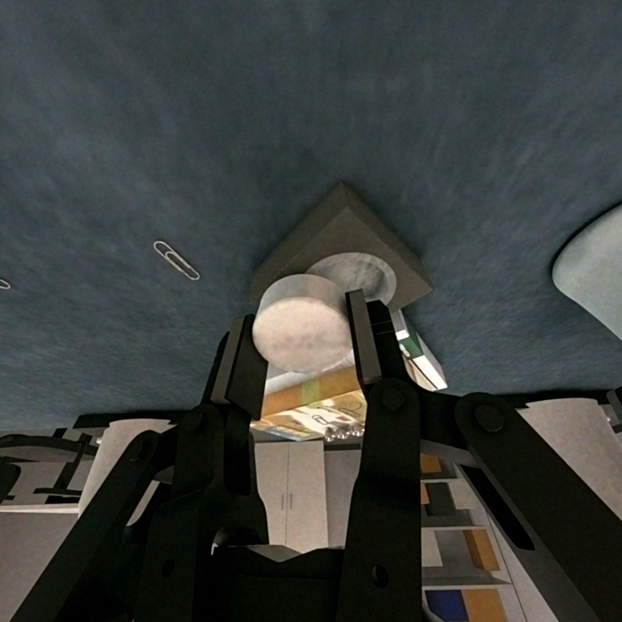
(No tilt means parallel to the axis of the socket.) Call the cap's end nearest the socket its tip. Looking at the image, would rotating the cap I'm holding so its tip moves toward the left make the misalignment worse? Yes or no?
No
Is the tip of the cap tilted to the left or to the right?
The tip is tilted to the right.
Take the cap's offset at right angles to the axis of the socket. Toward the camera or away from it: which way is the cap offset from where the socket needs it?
Toward
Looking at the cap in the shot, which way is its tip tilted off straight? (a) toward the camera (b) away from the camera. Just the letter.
b
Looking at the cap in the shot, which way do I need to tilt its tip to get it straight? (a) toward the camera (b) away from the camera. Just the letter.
a
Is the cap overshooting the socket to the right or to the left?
left
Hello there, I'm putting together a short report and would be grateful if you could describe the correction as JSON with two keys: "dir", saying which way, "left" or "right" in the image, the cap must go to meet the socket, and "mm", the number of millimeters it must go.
{"dir": "right", "mm": 19.7}
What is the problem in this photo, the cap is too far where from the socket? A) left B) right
A
